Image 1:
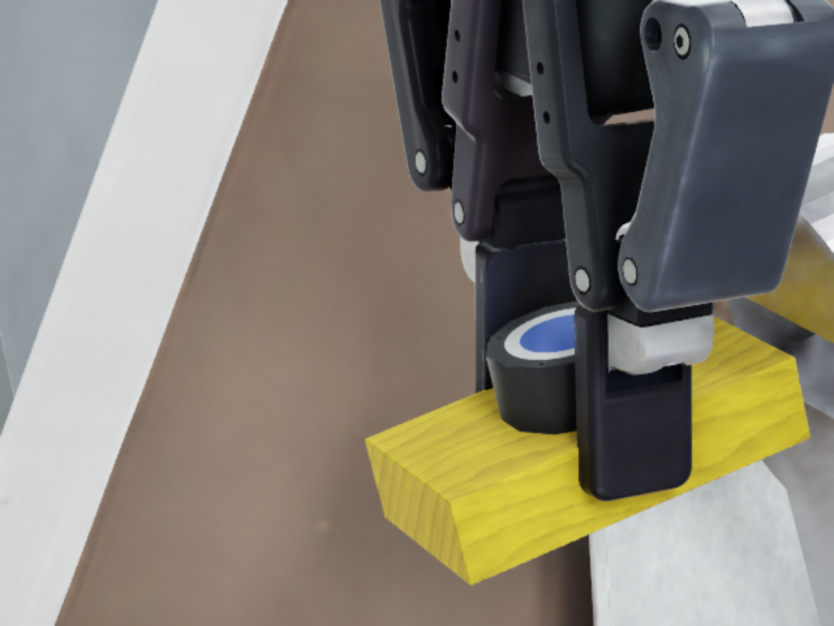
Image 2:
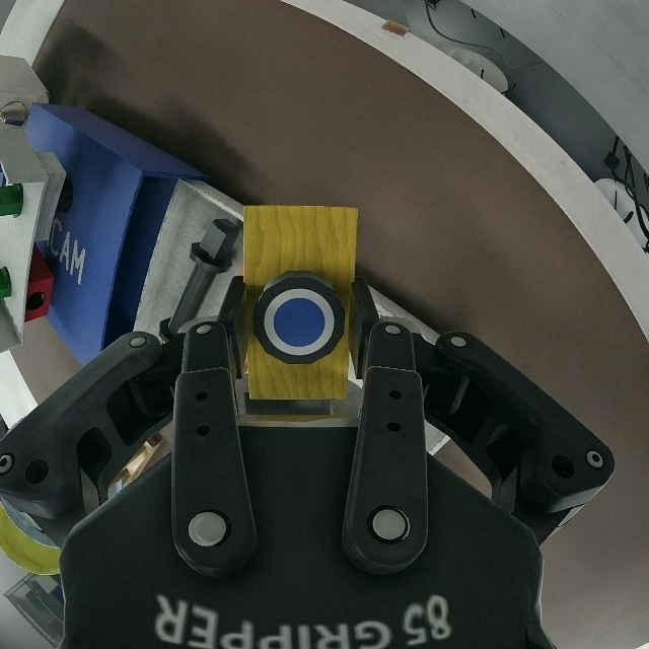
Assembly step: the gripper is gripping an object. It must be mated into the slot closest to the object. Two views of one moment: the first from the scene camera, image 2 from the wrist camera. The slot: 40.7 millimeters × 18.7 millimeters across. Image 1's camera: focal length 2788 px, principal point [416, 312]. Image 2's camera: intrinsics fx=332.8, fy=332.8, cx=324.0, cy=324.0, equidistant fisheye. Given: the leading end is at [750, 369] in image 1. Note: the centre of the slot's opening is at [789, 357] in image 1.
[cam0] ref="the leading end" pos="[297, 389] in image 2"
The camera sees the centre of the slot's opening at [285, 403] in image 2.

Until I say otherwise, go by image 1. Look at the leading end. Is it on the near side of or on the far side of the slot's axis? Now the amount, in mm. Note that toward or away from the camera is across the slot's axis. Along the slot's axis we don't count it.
5.9 mm to the far side

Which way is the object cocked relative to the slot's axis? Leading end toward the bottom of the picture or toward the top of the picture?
down

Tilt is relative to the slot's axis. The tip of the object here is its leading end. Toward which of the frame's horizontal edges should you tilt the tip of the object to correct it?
Toward the top edge

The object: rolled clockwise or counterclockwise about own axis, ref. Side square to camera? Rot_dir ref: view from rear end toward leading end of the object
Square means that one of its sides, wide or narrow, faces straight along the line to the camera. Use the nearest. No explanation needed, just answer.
clockwise

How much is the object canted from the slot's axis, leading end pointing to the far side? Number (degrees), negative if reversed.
-1

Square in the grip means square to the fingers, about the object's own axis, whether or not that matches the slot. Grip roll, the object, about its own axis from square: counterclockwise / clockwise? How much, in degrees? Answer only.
1 degree counterclockwise

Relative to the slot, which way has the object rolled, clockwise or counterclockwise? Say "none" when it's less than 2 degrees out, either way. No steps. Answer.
counterclockwise

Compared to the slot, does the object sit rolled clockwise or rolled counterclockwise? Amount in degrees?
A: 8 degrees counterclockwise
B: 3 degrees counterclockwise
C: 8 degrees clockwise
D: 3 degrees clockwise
B
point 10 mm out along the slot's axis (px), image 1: [747, 376]
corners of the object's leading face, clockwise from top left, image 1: [692, 303], [795, 356], [811, 438], [708, 381]
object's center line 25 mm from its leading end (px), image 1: [643, 414]
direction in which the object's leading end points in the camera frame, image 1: [0.88, -0.35, 0.31]
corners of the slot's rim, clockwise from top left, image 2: [243, 392], [330, 392], [333, 414], [235, 413]
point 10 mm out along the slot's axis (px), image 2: [284, 383]
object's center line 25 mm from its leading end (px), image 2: [298, 335]
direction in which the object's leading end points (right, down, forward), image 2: [-0.03, 0.95, 0.32]
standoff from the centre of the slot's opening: 6.0 mm
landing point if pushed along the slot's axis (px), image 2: [298, 401]
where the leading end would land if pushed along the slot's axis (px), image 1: [775, 358]

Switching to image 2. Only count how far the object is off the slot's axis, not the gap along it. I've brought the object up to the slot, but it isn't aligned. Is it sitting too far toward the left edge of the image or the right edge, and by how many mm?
The right edge, 5.7 mm

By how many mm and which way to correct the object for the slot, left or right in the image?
5.7 mm left

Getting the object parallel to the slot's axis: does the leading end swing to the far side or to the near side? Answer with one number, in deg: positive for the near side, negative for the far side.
1
